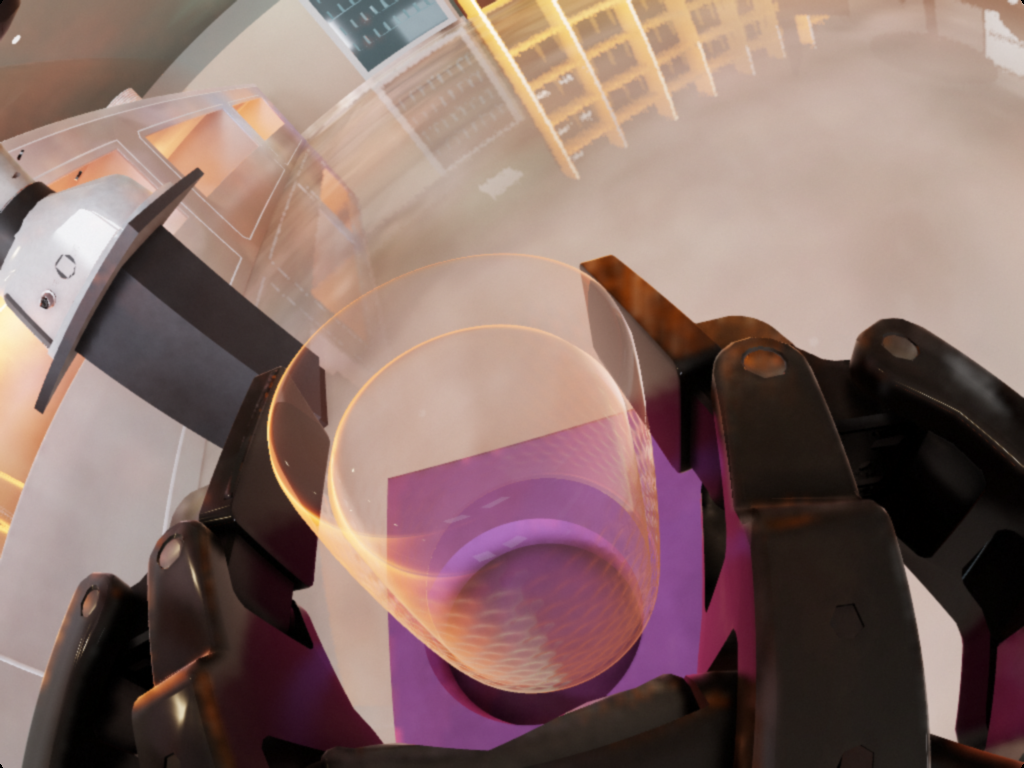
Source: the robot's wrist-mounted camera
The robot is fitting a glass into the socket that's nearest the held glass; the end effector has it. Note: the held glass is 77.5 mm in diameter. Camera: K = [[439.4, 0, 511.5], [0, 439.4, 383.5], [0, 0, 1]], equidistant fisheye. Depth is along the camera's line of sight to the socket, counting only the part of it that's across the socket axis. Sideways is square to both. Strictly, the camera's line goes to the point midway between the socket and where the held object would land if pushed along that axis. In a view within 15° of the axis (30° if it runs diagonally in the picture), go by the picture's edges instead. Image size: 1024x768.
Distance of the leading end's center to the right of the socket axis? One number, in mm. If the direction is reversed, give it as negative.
9.3
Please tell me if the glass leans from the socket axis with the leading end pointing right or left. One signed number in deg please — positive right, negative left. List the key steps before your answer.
Leading end at (535, 573)
50 mm back along its center line: (496, 495)
If it were straight, that would be at (492, 493)
The difference has a component of 2.1 px right
At about 4.44 px/mm, that's 2.1 / 4.44 = 0.5 mm
Its back end leans asin(0.5 / 50) = 1° that way, so its leading end points left
=> -1
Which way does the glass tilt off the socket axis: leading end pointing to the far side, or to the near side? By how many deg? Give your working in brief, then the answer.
If it were straight, the glass would be seen about 24° from end-on
It's seen about 23° from end-on
Its back end leans 24 - 23 = 1° to the near side, so its leading end points to the far side
=> Far side, 1 degree
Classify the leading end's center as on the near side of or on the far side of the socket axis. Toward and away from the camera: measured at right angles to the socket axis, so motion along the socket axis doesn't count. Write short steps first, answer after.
Leading end at (535, 573), socket at (528, 615)
Gap along the axis ≈ 20.4 mm
Pushed straight in, it lands at (545, 593)
Its miss has a component of 9.4 px to the far side
Scale that way ≈ 2.57 px/mm
Offset = 9.4 / 2.57 = 3.7 mm
=> Far side
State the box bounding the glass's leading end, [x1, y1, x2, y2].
[420, 473, 658, 692]
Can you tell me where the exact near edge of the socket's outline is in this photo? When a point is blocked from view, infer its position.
(589, 707)
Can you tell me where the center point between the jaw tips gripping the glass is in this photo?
(440, 341)
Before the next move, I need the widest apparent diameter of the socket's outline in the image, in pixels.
223 px
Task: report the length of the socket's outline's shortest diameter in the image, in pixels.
203 px
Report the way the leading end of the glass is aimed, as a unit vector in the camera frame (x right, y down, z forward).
[0.21, 0.70, 0.68]
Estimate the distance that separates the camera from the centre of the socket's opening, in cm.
16.1 cm
